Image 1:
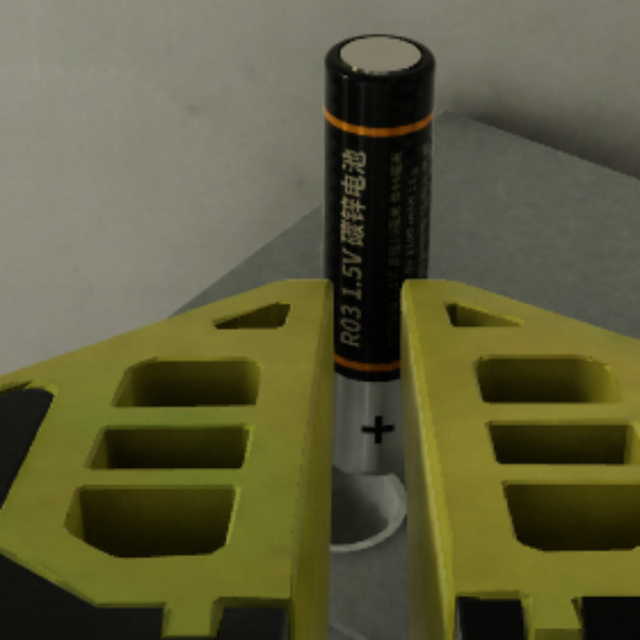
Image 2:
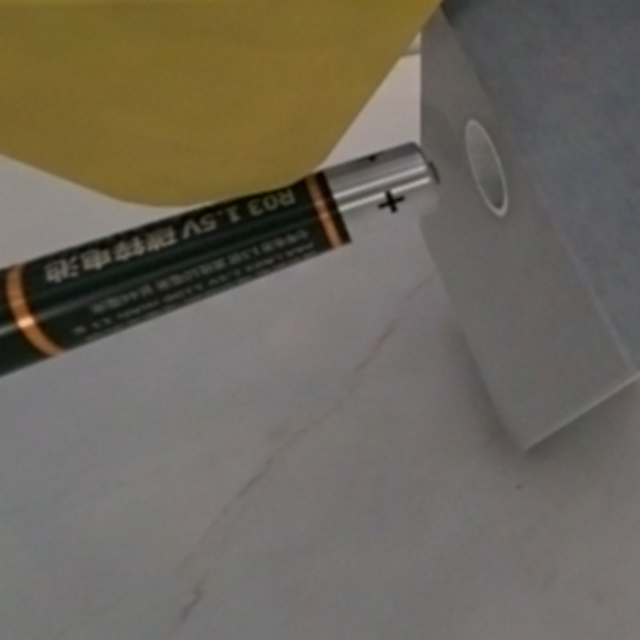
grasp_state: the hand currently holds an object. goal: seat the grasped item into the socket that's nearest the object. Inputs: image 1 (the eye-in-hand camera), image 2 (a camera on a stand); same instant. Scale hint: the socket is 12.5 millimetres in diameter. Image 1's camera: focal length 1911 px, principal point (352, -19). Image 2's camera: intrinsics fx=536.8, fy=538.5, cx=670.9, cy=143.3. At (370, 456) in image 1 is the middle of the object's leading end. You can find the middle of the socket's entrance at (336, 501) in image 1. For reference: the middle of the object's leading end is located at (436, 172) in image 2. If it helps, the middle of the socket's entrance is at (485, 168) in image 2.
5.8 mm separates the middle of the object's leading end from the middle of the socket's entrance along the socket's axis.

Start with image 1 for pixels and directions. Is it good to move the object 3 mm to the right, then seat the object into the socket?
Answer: No. That move goes the wrong way. Swing the object's back end 3 degrees nearer to the camera, pivoting on its leading end. Move the object 3 mm to the left. Then guide it straight in.
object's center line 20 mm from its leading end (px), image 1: (374, 285)
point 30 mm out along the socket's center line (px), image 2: (222, 249)
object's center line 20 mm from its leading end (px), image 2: (269, 229)
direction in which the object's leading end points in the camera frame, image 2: [0.78, -0.32, 0.53]
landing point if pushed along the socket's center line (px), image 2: (476, 160)
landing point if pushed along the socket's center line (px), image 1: (369, 501)
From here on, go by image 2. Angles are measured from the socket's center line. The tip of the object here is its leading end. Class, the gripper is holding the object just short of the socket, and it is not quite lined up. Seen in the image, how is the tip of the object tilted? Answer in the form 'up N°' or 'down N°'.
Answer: up 3°
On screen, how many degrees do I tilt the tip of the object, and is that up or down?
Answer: 3°, down
